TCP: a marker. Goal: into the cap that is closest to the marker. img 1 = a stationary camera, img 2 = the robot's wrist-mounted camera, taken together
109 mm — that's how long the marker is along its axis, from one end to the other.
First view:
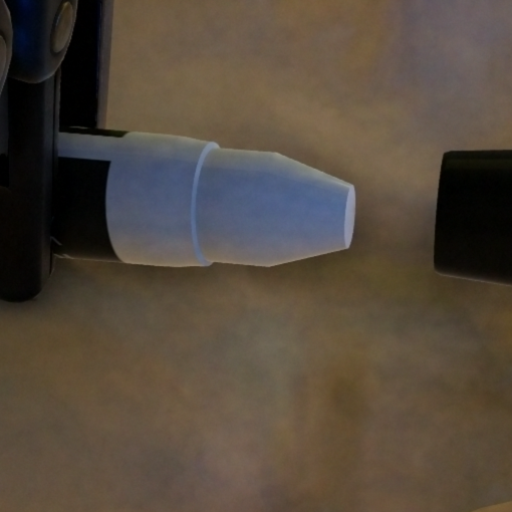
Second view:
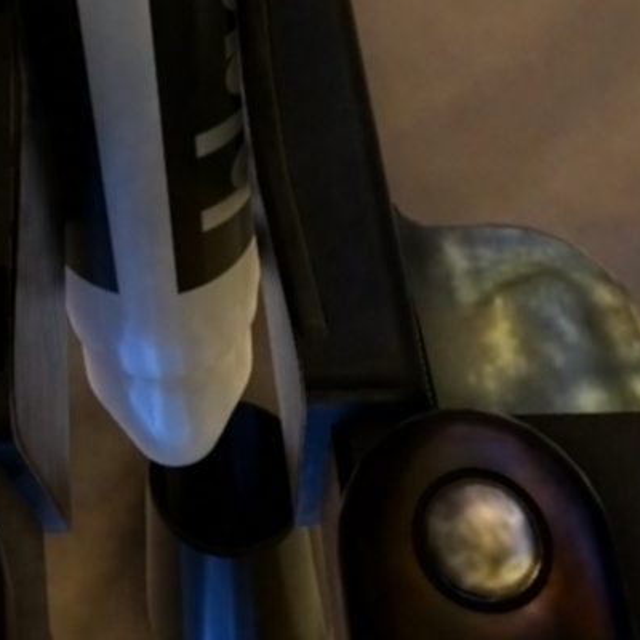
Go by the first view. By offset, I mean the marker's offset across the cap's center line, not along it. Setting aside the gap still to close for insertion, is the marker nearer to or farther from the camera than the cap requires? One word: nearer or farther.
nearer

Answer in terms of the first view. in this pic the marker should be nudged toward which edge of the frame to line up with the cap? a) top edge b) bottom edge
a

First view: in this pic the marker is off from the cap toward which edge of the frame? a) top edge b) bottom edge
b
